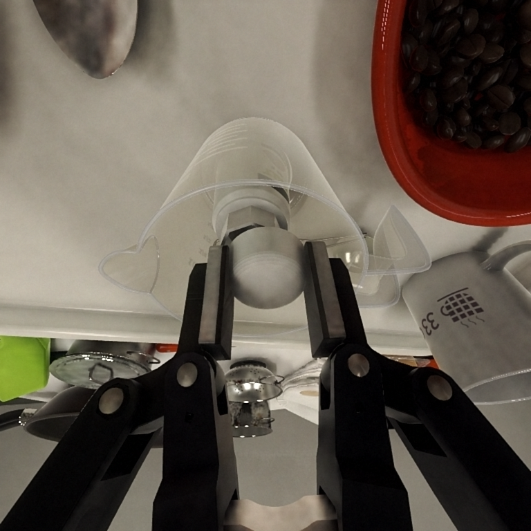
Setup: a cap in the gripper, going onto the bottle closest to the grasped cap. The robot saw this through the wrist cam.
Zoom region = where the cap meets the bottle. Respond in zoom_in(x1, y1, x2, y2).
zoom_in(200, 210, 340, 350)
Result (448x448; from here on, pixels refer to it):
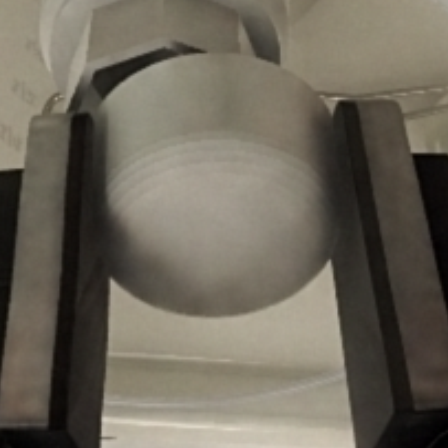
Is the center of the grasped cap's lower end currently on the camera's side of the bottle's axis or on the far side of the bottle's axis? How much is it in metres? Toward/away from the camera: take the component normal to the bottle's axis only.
0.002 m to the far side
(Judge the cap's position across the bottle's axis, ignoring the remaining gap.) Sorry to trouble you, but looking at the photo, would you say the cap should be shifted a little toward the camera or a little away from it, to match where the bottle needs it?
toward
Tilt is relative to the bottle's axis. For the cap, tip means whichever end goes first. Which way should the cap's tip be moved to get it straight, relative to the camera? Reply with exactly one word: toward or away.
toward
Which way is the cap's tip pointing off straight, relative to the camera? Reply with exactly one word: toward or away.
away
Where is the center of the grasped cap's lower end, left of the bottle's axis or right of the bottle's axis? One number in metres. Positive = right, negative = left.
0.006
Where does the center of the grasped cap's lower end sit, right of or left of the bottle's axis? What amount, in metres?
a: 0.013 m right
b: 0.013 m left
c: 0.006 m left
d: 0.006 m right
d
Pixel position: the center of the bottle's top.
(164, 121)
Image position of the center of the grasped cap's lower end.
(211, 159)
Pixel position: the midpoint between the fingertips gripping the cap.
(211, 151)
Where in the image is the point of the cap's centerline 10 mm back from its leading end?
(214, 215)
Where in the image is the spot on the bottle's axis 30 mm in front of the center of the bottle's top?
(161, 317)
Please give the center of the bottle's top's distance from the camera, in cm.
10.1 cm
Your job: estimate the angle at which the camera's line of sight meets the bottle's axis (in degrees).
42
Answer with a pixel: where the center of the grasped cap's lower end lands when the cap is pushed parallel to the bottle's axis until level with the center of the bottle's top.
(210, 131)
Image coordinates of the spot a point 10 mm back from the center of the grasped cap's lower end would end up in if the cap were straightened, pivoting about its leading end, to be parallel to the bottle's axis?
(214, 219)
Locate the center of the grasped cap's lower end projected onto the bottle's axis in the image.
(164, 148)
